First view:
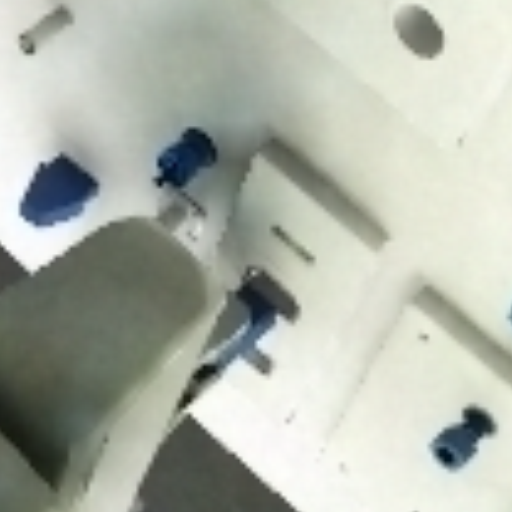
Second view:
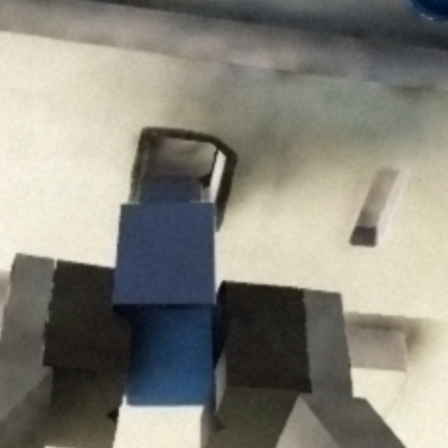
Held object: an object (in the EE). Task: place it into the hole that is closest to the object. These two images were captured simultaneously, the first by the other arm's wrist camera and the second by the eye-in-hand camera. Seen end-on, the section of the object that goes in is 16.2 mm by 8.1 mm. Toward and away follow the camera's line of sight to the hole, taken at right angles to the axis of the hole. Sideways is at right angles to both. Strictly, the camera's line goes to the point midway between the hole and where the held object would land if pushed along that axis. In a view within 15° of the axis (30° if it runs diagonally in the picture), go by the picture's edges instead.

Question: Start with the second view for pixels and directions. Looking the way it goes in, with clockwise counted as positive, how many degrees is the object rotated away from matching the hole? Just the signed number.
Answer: -11
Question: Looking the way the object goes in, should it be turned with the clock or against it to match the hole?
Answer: With it
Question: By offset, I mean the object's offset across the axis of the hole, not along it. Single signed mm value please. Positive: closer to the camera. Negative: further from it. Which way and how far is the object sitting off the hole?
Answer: 0.6
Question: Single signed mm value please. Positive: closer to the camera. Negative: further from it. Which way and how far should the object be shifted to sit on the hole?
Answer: -0.6
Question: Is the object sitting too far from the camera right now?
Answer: No
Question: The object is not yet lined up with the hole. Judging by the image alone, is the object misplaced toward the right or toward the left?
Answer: Toward the left
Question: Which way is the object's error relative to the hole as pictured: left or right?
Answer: Left
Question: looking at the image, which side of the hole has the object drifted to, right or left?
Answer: left
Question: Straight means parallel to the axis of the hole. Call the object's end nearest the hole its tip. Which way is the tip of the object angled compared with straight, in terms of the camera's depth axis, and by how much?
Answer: Away from the camera, 3°
